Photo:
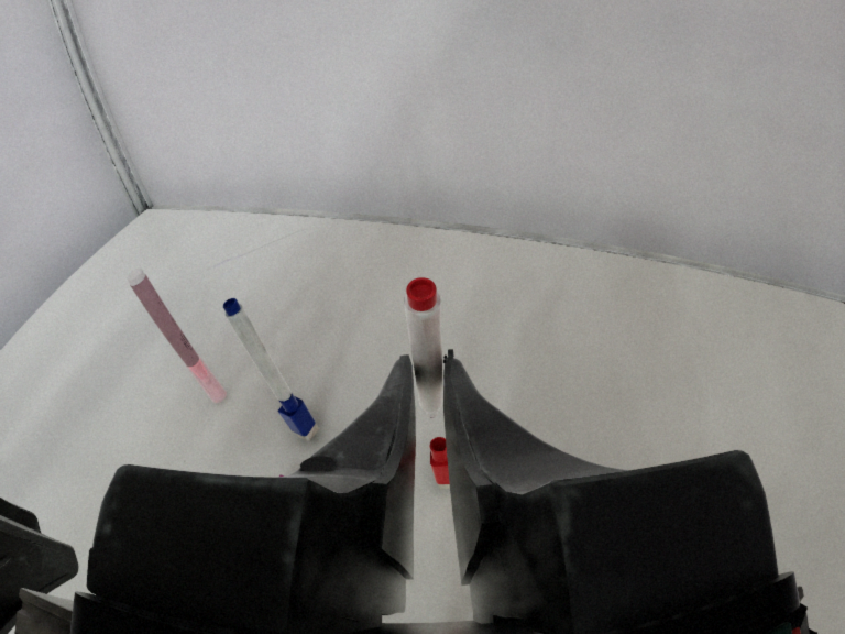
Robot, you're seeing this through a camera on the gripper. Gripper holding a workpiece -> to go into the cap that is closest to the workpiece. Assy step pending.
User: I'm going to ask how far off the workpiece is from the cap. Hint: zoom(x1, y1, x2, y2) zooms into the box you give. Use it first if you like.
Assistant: zoom(380, 370, 510, 500)
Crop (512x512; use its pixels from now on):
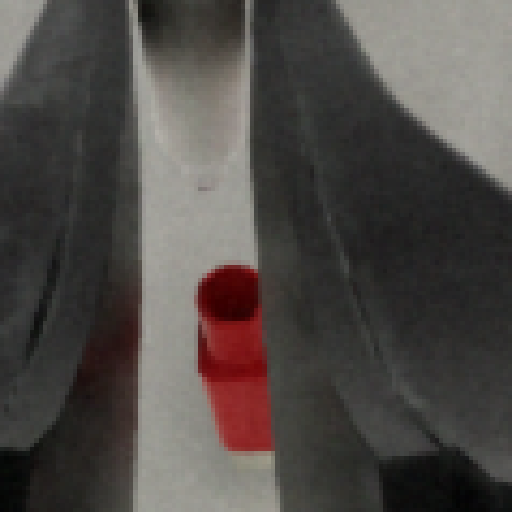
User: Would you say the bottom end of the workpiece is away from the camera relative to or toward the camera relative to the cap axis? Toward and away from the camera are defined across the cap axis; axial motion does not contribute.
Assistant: toward
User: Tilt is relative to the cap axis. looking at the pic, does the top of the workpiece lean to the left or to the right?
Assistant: right
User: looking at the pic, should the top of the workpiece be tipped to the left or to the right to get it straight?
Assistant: left
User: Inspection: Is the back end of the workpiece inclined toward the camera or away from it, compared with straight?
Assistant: The back end is inclined 12.7° toward the camera.
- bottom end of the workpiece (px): [206, 180]
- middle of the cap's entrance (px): [231, 294]
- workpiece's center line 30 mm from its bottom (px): [195, 62]
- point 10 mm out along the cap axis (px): [221, 254]
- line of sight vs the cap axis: 29.6°
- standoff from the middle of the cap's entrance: 30 mm
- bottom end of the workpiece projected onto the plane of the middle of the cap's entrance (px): [237, 312]
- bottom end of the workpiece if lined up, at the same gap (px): [199, 161]
